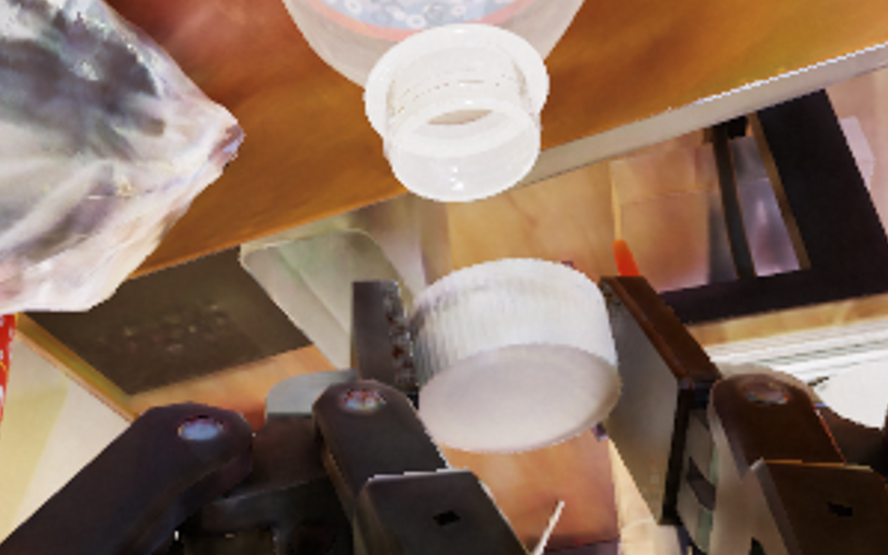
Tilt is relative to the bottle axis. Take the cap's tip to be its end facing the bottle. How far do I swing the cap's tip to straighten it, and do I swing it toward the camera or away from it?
3.6°, toward the camera
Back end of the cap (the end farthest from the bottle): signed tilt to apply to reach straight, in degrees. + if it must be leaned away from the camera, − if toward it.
3.6°
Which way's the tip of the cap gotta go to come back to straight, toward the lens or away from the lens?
Toward
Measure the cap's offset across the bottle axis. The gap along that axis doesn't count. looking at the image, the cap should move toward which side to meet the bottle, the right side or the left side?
the left side
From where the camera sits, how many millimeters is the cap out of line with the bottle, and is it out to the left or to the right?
2.0 mm, to the right
